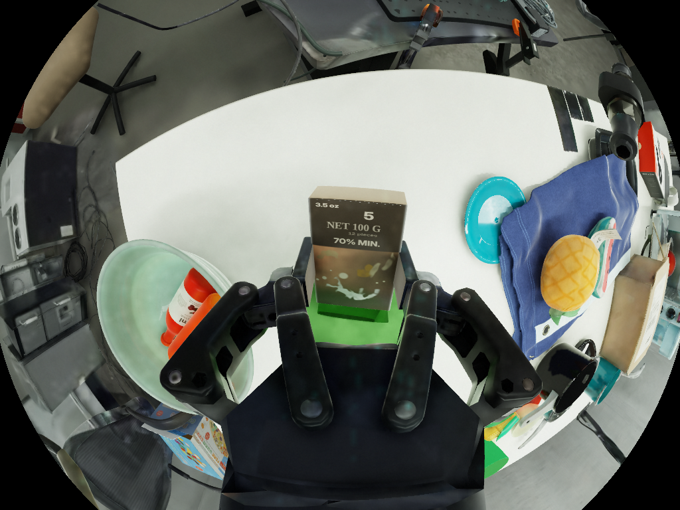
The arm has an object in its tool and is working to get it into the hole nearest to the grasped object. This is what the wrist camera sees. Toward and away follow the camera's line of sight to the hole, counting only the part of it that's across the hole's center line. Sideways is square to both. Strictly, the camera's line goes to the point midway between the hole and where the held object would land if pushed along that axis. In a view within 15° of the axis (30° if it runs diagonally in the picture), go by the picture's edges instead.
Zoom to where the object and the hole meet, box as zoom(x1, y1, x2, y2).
zoom(250, 130, 480, 360)
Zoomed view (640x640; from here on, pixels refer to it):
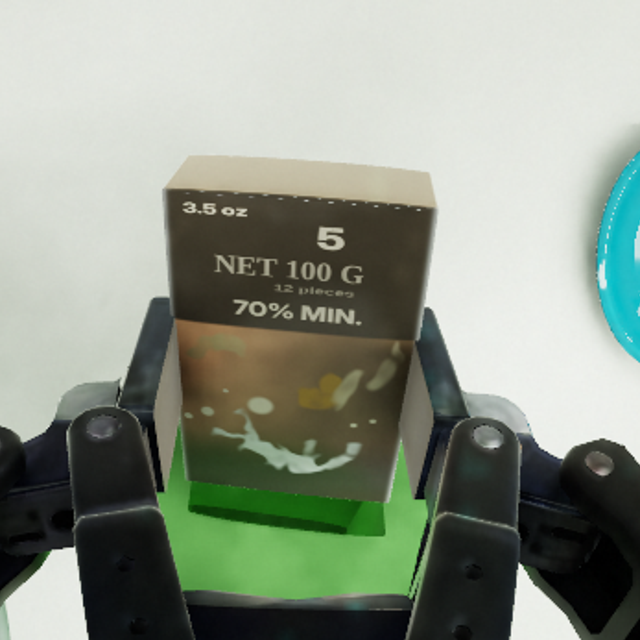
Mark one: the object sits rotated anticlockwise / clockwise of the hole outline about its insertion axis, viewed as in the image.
clockwise
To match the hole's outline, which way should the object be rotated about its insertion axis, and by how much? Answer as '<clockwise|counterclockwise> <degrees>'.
counterclockwise 8
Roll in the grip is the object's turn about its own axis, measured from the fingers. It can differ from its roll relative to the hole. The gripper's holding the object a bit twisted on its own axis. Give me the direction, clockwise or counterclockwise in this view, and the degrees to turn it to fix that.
Counterclockwise, 7°
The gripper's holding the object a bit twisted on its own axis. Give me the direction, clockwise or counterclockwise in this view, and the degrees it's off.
Clockwise, 7°
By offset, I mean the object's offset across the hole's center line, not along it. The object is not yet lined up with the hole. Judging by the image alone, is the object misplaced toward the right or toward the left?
Toward the left
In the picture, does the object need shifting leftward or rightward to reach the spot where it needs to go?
It needs shifting rightward.
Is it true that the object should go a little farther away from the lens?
No
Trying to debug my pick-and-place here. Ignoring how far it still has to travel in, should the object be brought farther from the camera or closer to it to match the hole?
Closer
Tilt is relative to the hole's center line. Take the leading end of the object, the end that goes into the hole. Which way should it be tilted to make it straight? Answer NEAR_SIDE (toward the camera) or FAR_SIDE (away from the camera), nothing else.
FAR_SIDE
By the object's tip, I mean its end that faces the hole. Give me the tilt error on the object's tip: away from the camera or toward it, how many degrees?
Toward the camera, 5°
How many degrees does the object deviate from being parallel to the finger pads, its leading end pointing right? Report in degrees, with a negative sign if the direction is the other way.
0
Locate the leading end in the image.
(290, 464)
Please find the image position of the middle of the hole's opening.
(289, 490)
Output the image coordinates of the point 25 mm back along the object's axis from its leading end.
(295, 385)
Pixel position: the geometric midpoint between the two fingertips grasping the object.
(291, 331)
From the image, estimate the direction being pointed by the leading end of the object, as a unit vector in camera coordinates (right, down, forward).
[0.00, 0.82, 0.58]
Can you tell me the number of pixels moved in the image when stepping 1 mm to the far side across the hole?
3.2
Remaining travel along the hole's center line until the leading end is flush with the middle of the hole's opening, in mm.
8.9 mm
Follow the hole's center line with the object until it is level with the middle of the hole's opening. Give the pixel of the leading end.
(282, 484)
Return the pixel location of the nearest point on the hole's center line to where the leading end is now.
(298, 471)
